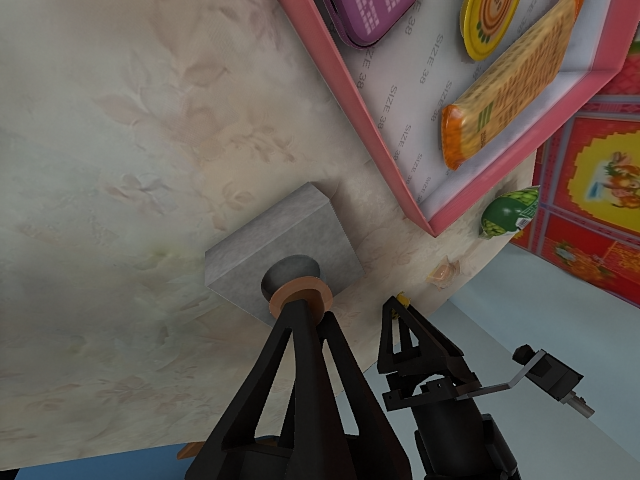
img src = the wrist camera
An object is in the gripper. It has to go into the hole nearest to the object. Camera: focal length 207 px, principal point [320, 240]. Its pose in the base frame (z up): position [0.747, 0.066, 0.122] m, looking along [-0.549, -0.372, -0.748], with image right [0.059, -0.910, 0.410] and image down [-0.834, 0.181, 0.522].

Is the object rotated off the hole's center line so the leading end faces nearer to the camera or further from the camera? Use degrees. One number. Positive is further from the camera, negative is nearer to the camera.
-2
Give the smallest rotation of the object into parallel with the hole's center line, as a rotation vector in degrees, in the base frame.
[2, 3, 0]
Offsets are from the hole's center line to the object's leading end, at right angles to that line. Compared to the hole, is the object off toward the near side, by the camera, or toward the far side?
Toward the far side, 9.2 mm.
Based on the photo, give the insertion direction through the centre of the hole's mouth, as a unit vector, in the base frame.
[0.00, 0.00, -1.00]
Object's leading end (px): [304, 302]
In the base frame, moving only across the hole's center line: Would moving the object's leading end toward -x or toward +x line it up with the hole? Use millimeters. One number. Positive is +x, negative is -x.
9.0
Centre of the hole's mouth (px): [297, 284]
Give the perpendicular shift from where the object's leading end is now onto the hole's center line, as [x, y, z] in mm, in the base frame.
[9.0, 1.9, 0.0]
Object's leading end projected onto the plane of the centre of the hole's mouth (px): [300, 293]
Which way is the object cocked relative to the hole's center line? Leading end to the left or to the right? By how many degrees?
3° right
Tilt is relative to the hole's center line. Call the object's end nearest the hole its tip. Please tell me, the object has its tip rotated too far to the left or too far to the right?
Too far to the right.
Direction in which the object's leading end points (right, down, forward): [-0.37, -0.57, 0.73]
